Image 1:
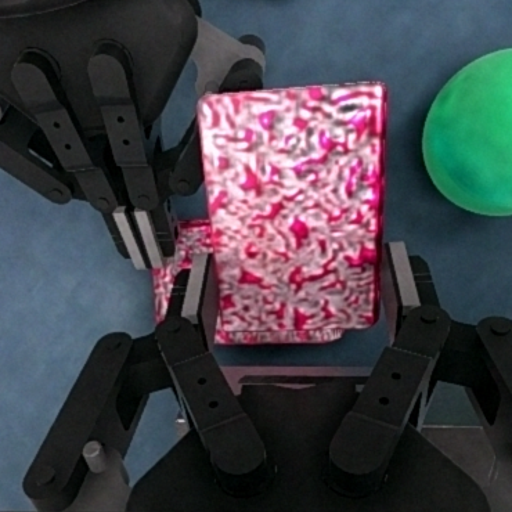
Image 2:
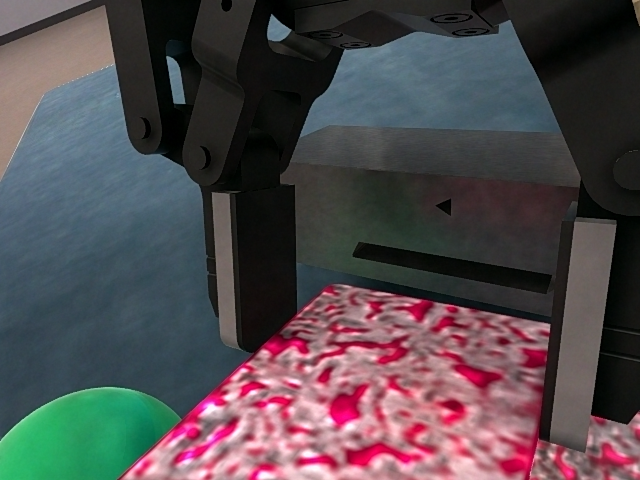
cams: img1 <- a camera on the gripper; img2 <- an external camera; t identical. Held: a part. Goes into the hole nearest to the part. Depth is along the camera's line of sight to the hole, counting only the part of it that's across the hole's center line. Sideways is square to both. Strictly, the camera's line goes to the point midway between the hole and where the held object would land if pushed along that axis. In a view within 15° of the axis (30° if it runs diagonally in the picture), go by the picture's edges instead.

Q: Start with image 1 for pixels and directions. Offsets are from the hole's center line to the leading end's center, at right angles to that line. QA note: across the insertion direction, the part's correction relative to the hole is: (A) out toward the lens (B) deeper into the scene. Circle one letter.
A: B
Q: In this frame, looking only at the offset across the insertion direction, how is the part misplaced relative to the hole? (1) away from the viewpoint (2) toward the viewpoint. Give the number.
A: 2
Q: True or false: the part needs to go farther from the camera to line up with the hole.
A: True
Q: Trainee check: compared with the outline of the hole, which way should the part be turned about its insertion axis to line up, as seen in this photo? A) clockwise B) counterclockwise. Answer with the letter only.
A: A
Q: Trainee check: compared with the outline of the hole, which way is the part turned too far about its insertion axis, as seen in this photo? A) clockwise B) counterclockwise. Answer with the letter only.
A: B
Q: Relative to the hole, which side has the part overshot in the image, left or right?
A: Left
